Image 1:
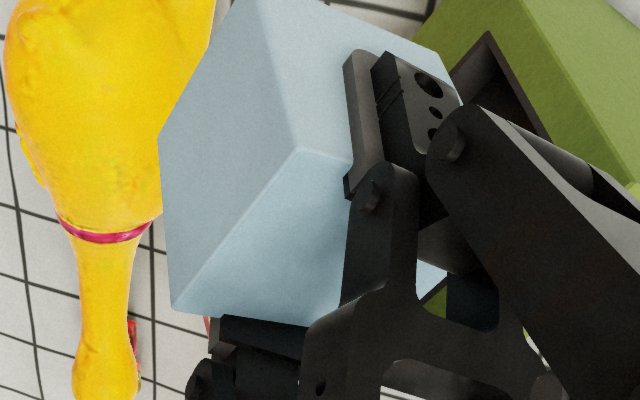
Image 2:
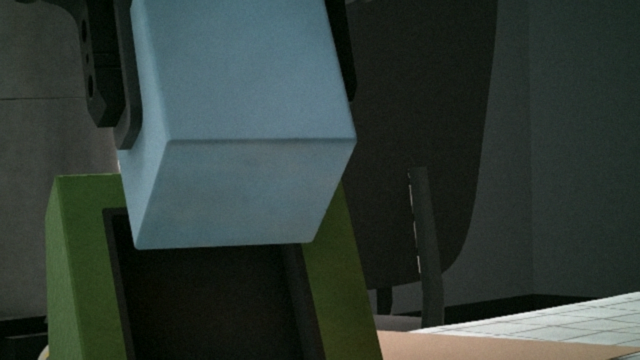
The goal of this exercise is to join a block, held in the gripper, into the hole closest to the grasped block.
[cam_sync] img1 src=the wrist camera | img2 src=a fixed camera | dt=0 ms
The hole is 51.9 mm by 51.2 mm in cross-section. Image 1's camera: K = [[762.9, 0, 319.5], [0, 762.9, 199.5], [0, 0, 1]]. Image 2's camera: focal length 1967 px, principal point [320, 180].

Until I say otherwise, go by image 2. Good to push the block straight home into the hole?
No. Move the block 13.3 mm right and 18.5 mm to the near side. Then slide it straight in.
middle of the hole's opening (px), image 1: [455, 166]
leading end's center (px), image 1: [406, 196]
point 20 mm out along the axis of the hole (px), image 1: [398, 146]
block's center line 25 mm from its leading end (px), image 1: [317, 171]
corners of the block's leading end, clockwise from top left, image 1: [439, 49], [520, 213], [373, 347], [325, 184]
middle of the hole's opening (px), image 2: [214, 290]
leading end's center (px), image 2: [208, 169]
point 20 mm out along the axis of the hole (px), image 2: [228, 254]
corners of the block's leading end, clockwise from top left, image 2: [105, 95], [278, 91], [313, 244], [132, 253]
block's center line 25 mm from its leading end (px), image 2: [226, 116]
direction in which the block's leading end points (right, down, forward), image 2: [-0.24, 0.54, 0.80]
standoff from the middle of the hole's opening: 27.8 mm
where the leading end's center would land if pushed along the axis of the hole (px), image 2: [189, 221]
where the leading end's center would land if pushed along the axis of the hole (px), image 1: [491, 222]
